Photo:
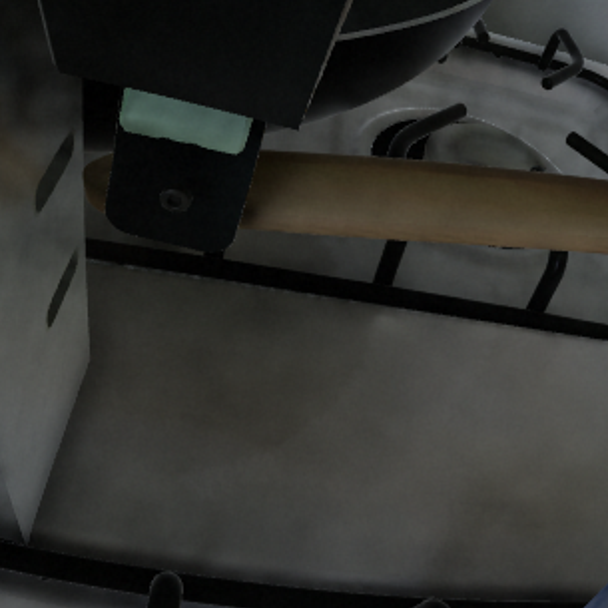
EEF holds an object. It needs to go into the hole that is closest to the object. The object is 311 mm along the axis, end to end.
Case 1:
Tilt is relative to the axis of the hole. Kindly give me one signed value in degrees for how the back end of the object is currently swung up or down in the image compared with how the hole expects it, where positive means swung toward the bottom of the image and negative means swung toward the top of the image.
-8°

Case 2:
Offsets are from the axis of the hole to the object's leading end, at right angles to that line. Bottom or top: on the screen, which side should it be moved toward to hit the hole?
top

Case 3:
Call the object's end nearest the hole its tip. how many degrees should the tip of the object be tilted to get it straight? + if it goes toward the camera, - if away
+7°

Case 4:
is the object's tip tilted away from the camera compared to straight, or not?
yes
